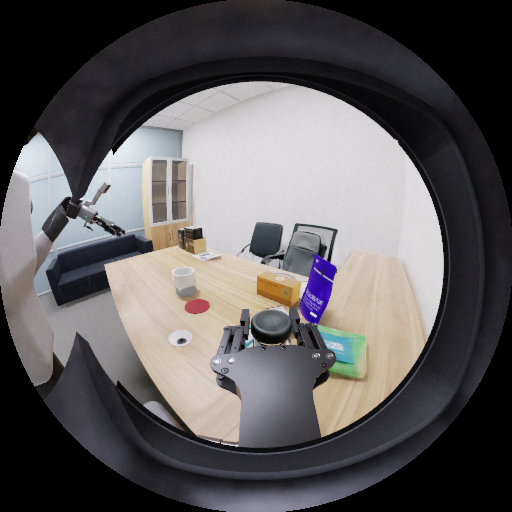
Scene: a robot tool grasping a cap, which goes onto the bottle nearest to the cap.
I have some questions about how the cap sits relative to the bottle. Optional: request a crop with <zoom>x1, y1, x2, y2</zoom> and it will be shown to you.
<zoom>210, 280, 310, 380</zoom>
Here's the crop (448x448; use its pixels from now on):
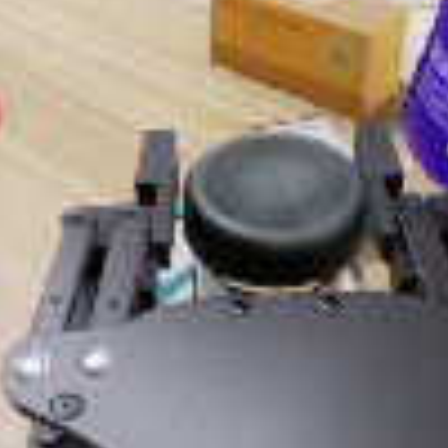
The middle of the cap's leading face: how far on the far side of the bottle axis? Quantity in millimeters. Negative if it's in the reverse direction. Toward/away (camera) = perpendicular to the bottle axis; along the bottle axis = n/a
-1.5
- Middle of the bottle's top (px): (273, 245)
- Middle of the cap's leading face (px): (274, 223)
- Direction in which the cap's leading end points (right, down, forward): [-0.01, 0.94, 0.34]
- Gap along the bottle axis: 8.5 mm
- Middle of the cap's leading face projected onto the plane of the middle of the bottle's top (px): (271, 249)
